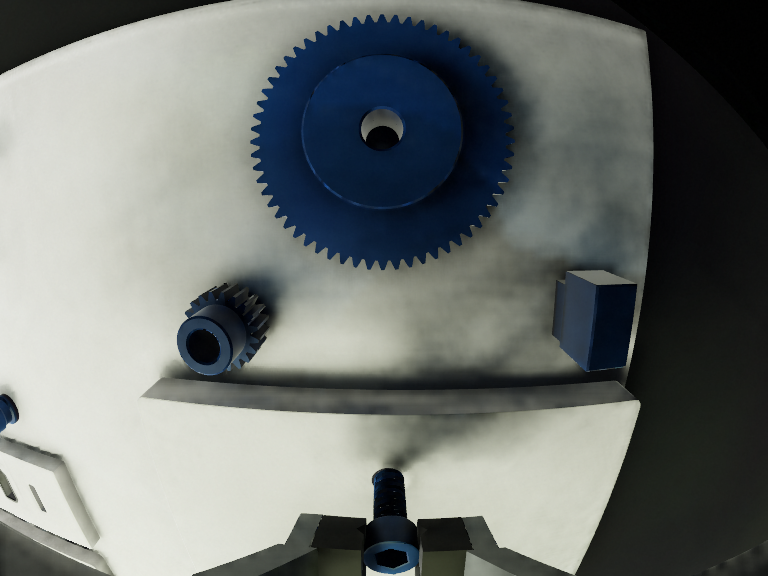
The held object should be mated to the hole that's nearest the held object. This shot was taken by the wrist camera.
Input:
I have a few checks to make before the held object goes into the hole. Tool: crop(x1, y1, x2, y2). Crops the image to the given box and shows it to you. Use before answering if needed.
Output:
crop(300, 400, 450, 550)
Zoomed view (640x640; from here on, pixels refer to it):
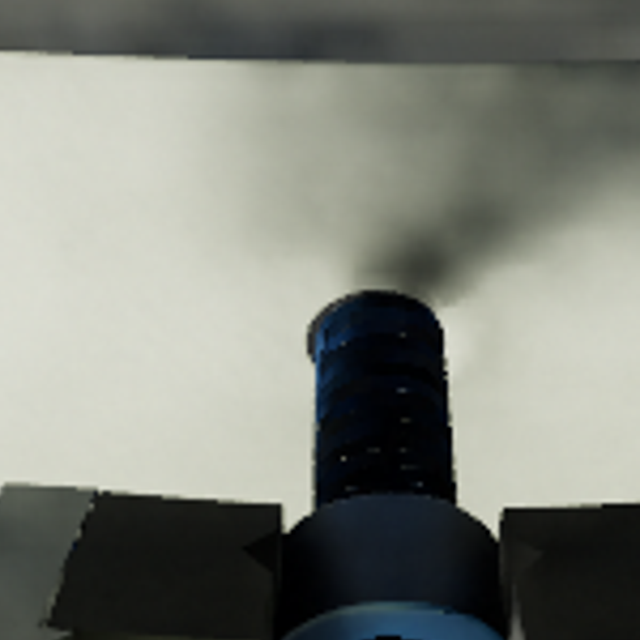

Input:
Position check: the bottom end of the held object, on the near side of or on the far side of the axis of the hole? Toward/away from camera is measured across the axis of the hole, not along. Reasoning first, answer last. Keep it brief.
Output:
Leading end at [379, 336], hole at [376, 343]
Gap along the axis ≈ 4.3 mm
Pushed straight in, it lands at [378, 294]
Its miss has a component of 48.4 px to the near side
Scale that way ≈ 11.33 px/mm
Offset = 48.4 / 11.33 = 4.3 mm
Answer: Near side
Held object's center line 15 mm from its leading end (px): [385, 503]
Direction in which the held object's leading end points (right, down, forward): [-0.01, -0.23, 0.97]
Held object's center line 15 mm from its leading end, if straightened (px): [382, 503]
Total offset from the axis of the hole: 4.3 mm
